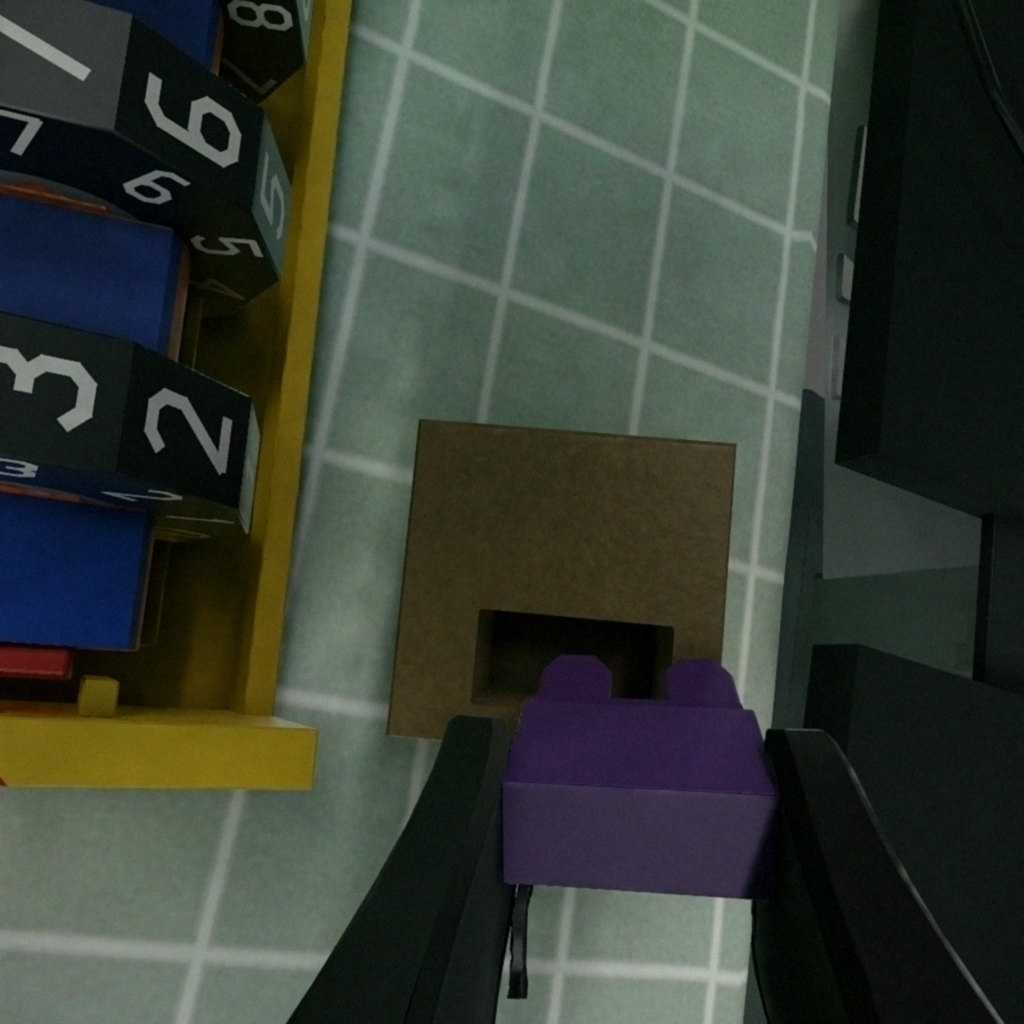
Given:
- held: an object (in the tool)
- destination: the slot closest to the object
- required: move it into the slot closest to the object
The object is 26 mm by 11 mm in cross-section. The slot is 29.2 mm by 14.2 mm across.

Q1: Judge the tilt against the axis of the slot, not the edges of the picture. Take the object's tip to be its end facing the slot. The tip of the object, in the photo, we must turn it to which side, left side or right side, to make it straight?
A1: left

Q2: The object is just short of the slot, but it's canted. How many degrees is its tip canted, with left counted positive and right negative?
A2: -4.0°

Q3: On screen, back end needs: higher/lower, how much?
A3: Higher, 16.2°

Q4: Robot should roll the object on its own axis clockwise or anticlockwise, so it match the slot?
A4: clockwise

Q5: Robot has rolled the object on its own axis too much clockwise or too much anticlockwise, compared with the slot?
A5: anticlockwise

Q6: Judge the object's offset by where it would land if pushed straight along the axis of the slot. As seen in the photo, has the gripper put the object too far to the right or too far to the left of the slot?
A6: It has put it too far to the right.

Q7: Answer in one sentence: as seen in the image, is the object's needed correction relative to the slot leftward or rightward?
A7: Its needed correction is leftward.

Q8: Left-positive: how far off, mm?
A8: -9.3 mm
